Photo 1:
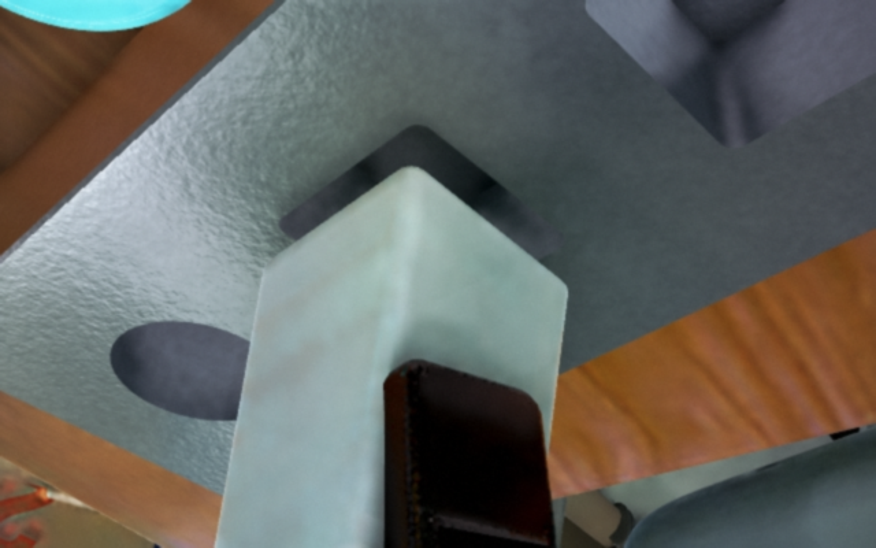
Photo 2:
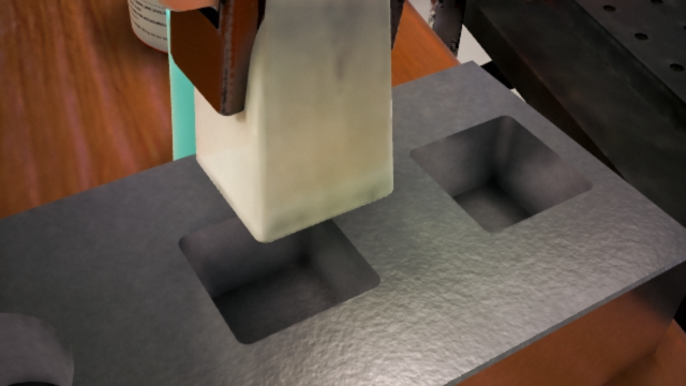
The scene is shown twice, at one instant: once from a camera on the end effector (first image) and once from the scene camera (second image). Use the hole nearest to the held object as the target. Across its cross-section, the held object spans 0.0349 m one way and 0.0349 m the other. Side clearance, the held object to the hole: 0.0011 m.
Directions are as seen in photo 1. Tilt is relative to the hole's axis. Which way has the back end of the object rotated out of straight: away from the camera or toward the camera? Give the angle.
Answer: Toward the camera, 2°

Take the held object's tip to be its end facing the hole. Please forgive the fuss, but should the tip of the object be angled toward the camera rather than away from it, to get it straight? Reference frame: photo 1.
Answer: Yes

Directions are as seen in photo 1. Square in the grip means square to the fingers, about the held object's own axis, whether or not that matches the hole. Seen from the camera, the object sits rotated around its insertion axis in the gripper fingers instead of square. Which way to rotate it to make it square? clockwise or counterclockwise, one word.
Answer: counterclockwise

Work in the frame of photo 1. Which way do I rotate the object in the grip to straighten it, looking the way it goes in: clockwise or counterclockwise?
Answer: counterclockwise

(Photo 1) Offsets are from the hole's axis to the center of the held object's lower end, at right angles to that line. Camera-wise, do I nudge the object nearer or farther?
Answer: farther

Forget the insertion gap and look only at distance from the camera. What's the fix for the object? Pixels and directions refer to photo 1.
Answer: Move it away from the camera.
